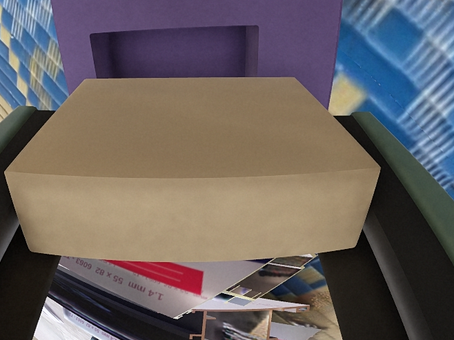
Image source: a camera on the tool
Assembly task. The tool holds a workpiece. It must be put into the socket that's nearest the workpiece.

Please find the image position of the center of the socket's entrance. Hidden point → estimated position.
(178, 103)

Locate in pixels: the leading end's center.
(190, 171)

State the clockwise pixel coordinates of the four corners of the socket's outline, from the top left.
(89, 33), (259, 25), (251, 160), (113, 165)

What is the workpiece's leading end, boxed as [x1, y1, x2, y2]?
[83, 77, 296, 239]

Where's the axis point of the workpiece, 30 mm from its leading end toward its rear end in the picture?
(192, 262)

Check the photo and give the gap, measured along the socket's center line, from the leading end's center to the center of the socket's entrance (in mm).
33.1 mm

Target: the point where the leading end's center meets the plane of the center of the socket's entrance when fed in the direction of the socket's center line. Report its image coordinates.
(189, 103)

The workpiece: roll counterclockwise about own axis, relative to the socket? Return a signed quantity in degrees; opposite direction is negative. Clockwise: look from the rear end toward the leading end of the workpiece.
-2

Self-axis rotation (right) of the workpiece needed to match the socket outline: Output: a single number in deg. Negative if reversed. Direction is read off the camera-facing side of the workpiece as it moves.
-2

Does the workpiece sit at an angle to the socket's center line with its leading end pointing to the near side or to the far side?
far side

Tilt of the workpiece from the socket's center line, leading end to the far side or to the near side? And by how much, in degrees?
far side, 9°

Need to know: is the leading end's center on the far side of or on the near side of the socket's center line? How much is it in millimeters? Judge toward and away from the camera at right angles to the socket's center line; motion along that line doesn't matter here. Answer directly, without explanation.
far side, 0.1 mm

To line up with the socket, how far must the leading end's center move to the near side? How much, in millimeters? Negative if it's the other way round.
+0.1

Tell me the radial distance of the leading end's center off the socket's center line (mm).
3.7 mm
